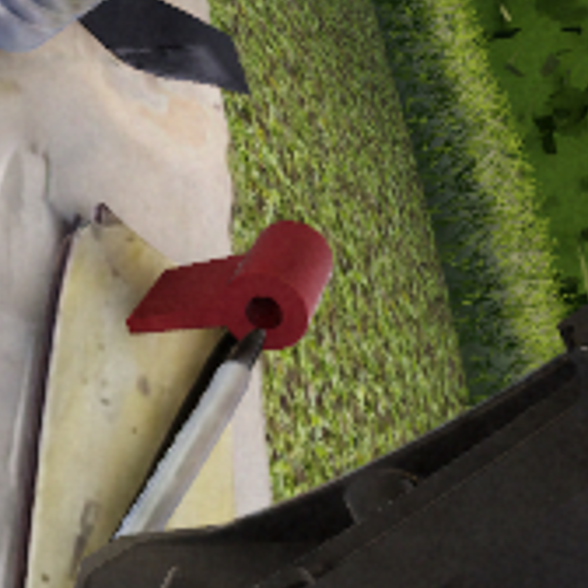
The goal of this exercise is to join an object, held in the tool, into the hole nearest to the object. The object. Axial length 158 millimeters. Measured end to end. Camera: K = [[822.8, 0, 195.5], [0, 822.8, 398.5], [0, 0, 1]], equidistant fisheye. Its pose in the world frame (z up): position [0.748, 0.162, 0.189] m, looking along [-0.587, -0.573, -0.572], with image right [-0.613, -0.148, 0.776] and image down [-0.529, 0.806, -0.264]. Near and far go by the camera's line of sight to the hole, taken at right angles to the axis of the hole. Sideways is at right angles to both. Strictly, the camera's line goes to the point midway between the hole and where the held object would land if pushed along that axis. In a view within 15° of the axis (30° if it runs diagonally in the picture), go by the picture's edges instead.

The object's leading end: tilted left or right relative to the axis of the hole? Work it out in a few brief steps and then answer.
Leading end at [260, 331]
50 mm back along its center line: [196, 436]
If it were straight, that would be at [206, 436]
The difference has a component of 8.4 px left
At about 3.91 px/mm, that's 8.4 / 3.91 = 2.1 mm
Its rear end leans asin(2.1 / 50) = 2° that way, so its leading end points right
Final answer: Right
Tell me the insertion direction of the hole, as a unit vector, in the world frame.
[-0.32, -0.95, 0.00]
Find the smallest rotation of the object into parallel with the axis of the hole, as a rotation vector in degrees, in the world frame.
[3, -1, 1]
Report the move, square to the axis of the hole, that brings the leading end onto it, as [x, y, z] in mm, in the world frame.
[1.5, -0.5, -0.8]
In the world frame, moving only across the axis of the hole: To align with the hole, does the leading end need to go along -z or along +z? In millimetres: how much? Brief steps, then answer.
Move right ≈ -1.8 mm, along [-0.77, 0.26, 0.58]
Move farther from the camera ≈ -0.3 mm, along [-0.55, 0.19, -0.81]
z: -1.8 × 0.58 + -0.3 × -0.81 = -0.8 mm
Final answer: -z, 0.8 mm
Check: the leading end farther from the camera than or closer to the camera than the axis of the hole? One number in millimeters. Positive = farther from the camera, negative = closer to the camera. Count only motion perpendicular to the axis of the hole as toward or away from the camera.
0.3
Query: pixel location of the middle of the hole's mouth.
[263, 313]
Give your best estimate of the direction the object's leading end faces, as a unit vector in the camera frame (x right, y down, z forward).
[0.39, -0.60, 0.70]
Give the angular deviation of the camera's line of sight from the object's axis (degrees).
39 deg
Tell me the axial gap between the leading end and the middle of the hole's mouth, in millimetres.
8.9 mm
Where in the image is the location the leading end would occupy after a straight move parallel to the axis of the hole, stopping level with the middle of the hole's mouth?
[268, 316]
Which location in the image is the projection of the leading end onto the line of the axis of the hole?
[255, 328]
